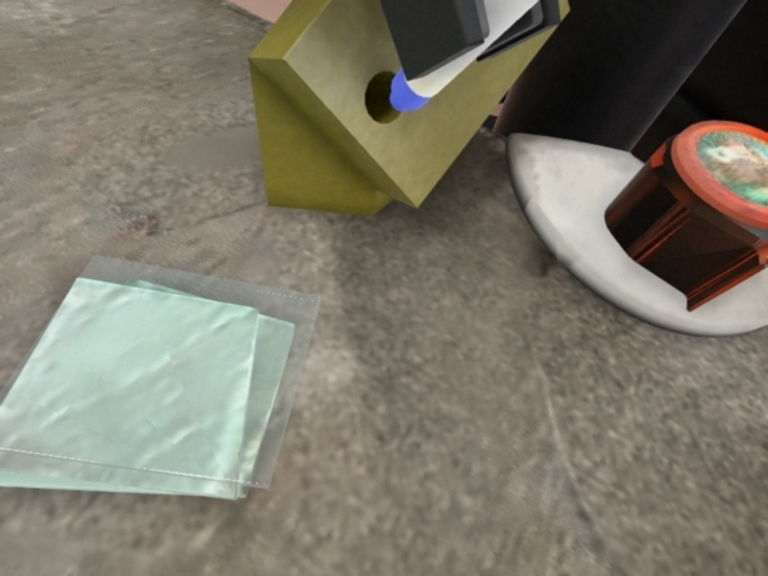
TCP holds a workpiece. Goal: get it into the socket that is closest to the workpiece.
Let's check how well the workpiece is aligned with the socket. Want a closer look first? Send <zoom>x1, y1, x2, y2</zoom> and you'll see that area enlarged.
<zoom>340, 40, 440, 140</zoom>
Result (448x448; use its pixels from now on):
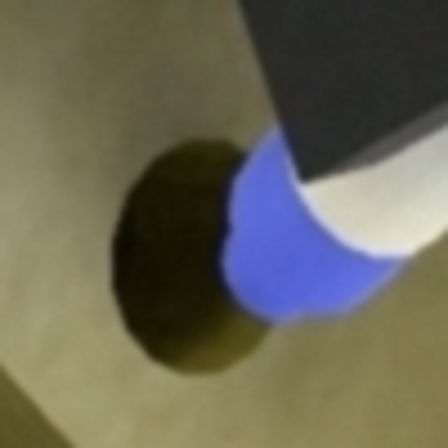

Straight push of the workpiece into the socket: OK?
Not yet. Swing the workpiece's tail end 29 deg down in the image and 11 deg farther from the camera, pivoting on its leading end. Then guide it straight in.

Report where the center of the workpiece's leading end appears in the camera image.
(269, 269)

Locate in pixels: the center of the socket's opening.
(204, 260)

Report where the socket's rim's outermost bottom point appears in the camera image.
(188, 376)

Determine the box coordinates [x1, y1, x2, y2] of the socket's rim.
[111, 139, 291, 375]

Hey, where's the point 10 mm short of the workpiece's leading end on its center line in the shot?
(344, 190)

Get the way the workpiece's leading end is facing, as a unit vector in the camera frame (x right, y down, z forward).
[-0.41, 0.06, 0.91]

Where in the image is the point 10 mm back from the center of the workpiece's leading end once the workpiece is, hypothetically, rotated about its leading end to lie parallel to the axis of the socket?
(366, 284)

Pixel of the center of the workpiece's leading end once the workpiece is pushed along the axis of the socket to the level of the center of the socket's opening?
(204, 259)
